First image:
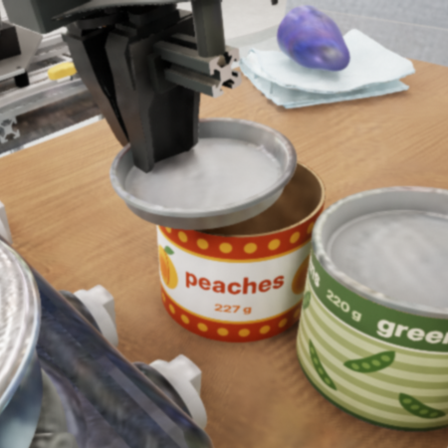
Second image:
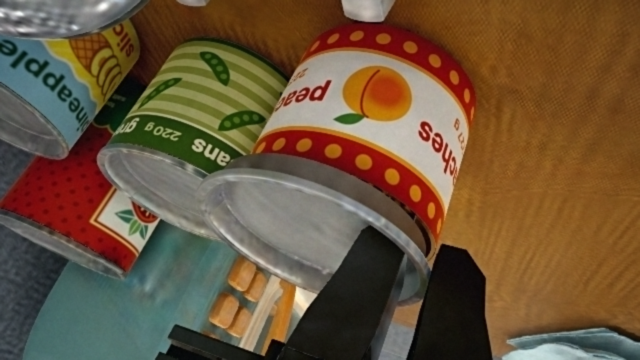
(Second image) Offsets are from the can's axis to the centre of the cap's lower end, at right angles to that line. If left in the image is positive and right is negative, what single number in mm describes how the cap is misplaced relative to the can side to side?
+3 mm

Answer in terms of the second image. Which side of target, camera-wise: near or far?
Near.

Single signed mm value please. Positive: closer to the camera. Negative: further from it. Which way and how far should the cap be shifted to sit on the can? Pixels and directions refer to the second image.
-16

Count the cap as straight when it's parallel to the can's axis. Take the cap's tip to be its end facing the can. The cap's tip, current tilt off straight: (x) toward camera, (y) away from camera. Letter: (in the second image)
y

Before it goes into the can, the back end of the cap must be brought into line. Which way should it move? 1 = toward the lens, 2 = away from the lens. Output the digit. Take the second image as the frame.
2

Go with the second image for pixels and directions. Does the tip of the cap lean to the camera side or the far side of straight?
It leans to the far side, by 3°.
